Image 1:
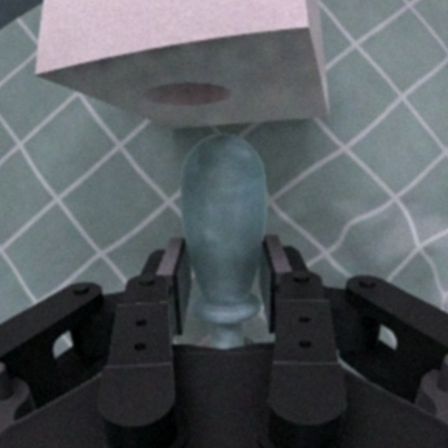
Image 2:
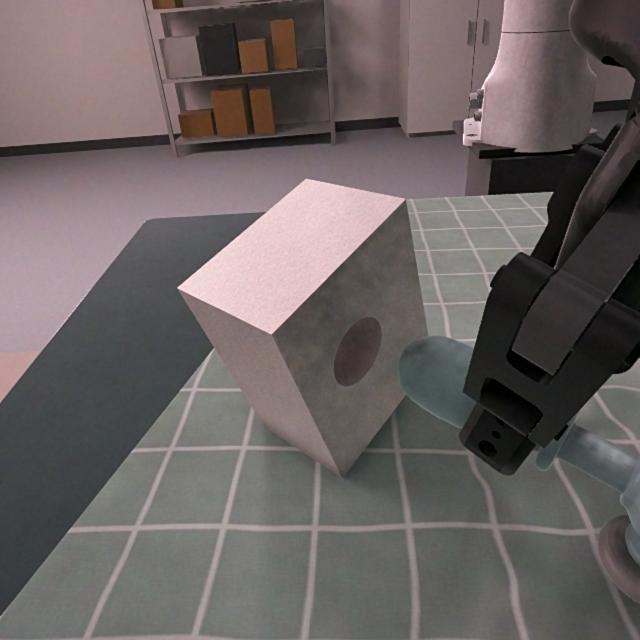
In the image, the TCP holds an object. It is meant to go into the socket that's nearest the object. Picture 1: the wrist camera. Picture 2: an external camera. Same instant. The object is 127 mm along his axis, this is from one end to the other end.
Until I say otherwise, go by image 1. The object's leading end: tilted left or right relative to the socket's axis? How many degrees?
left, 1°
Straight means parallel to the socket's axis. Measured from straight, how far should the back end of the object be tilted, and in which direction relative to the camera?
7°, toward the camera
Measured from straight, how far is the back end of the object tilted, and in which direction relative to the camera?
7°, away from the camera
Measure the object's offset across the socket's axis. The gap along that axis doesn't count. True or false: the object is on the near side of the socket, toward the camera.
False
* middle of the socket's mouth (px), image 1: (187, 95)
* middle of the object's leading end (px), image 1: (221, 133)
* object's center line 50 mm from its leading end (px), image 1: (225, 267)
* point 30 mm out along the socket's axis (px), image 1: (188, 176)
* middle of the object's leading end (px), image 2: (403, 354)
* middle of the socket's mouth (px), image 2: (358, 351)
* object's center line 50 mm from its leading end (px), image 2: (515, 414)
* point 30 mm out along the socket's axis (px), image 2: (419, 379)
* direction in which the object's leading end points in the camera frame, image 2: [-0.74, -0.41, 0.53]
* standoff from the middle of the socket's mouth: 14 mm
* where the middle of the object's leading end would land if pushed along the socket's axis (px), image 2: (376, 342)
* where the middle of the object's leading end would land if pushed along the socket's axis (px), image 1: (221, 95)
